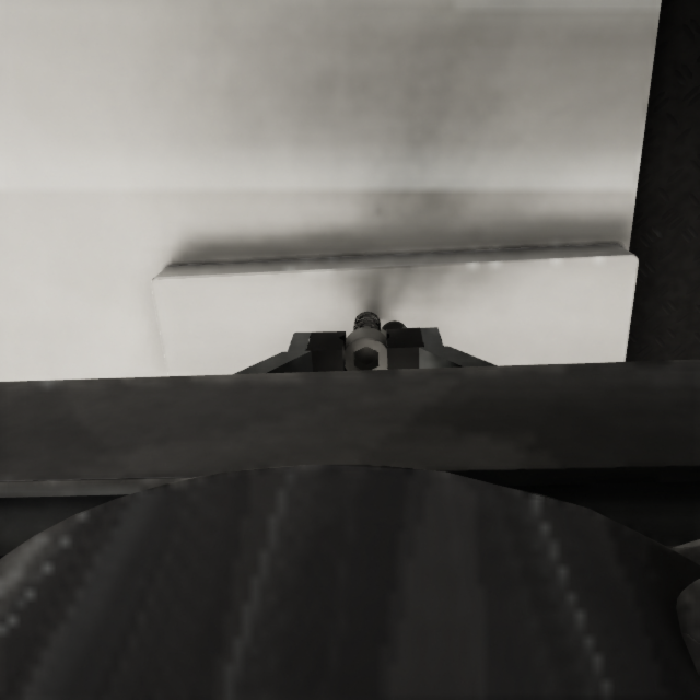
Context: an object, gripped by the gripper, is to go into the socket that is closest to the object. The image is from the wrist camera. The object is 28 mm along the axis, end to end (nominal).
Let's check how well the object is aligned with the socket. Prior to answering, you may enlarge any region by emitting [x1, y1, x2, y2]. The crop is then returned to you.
[280, 250, 430, 400]
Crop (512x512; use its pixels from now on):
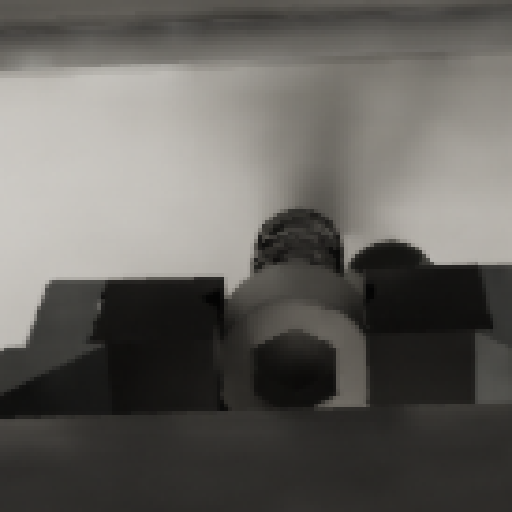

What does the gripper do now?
Shift the object 0.83 cm right and 0.53 cm to the far side. Then slide it straight in.

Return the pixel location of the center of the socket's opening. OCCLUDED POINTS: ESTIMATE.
[390, 286]

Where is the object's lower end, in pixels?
[298, 248]

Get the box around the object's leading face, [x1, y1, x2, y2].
[252, 205, 343, 291]

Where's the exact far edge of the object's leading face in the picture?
[301, 290]

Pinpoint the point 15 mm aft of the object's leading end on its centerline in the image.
[296, 309]

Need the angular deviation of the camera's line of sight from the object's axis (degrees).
20°

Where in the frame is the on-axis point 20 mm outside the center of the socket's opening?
[402, 370]

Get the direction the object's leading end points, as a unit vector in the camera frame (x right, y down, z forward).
[0.04, -0.39, 0.92]

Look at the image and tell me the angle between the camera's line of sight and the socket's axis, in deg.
21°

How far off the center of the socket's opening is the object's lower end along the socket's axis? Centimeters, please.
0.21 cm

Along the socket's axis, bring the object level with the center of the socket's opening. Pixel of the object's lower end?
[297, 241]

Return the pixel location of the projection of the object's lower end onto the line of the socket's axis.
[391, 294]
